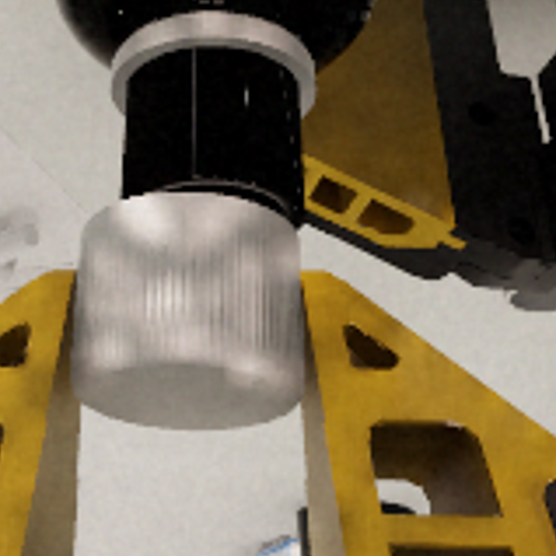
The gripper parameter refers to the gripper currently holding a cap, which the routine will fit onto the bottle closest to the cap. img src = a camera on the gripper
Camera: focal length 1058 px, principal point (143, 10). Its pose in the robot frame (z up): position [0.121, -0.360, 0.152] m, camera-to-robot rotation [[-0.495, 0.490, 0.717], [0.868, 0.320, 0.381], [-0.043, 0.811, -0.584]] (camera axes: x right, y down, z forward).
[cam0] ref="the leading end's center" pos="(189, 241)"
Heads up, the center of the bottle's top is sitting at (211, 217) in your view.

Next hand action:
Shift the cap 2.7 mm to the right and 2.3 mm nearer to the camera. Then guide it straight on.
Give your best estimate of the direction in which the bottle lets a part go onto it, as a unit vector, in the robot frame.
[0.00, 0.00, -1.00]
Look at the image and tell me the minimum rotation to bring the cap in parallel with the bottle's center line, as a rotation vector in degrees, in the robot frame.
[-1, 1, 0]
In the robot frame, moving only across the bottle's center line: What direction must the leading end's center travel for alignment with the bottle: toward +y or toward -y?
+y
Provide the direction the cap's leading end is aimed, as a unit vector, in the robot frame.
[0.01, 0.01, -1.00]
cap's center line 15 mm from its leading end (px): (187, 361)
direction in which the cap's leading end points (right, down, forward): [0.04, -0.80, 0.60]
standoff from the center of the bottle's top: 2.3 mm
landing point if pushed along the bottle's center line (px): (190, 224)
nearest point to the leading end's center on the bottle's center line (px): (211, 234)
